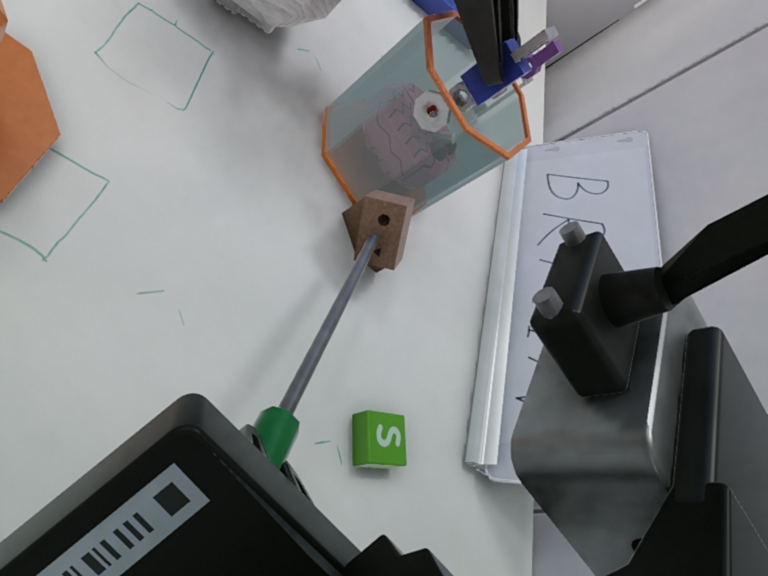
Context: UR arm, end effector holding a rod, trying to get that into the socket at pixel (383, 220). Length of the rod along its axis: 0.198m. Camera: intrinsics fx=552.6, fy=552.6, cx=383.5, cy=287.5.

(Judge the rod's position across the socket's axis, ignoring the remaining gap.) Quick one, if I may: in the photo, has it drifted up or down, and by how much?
Down, 8.6 mm
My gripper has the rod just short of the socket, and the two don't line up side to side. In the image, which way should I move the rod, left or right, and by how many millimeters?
Right, 4.7 mm
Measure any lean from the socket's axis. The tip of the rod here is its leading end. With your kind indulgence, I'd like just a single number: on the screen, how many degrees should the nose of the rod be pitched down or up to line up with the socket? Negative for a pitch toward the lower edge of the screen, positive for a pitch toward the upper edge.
-15°
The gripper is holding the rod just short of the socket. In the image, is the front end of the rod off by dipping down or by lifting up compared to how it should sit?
up
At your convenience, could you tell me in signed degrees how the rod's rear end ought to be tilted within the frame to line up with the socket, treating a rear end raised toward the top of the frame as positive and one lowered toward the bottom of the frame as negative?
+15°
